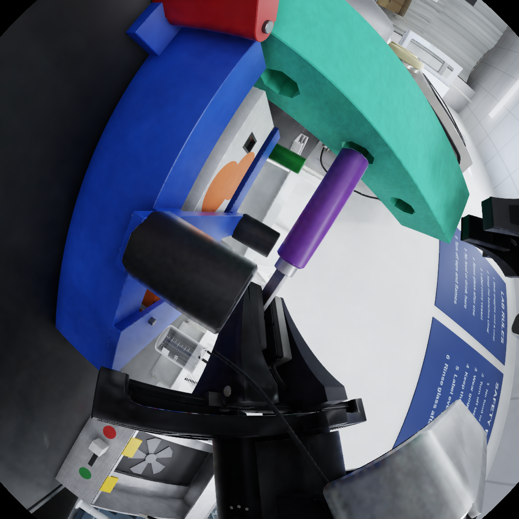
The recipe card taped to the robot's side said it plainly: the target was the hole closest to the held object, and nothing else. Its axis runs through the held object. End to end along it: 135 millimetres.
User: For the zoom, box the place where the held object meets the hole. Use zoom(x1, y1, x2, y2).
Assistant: zoom(260, 80, 410, 230)
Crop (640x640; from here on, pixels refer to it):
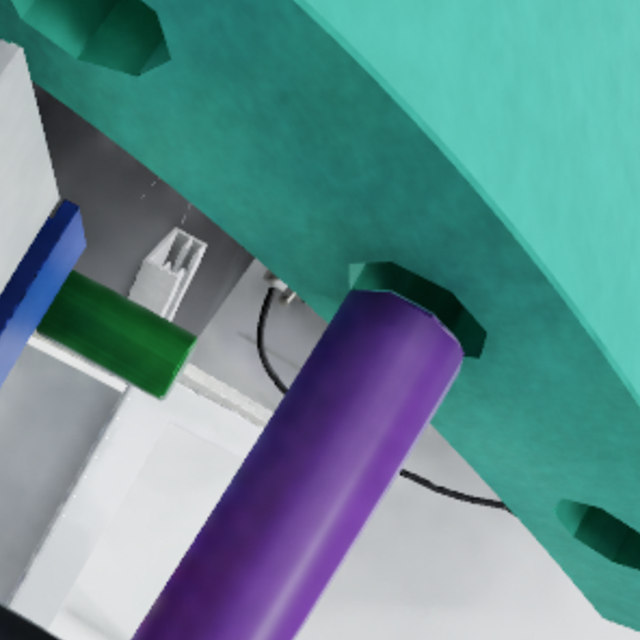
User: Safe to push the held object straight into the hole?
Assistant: No. Tilt the held object's tail end 2° toward the camera, pivoting on its leading end. Then slide it straight in.
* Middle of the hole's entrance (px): (416, 310)
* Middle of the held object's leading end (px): (410, 323)
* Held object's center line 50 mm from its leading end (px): (228, 616)
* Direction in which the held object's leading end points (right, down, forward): [0.52, -0.83, -0.21]
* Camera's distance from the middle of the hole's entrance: 15.0 cm
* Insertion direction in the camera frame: [0.50, -0.85, -0.16]
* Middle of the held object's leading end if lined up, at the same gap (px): (409, 323)
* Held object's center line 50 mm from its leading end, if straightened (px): (239, 621)
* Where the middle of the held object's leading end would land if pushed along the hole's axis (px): (417, 310)
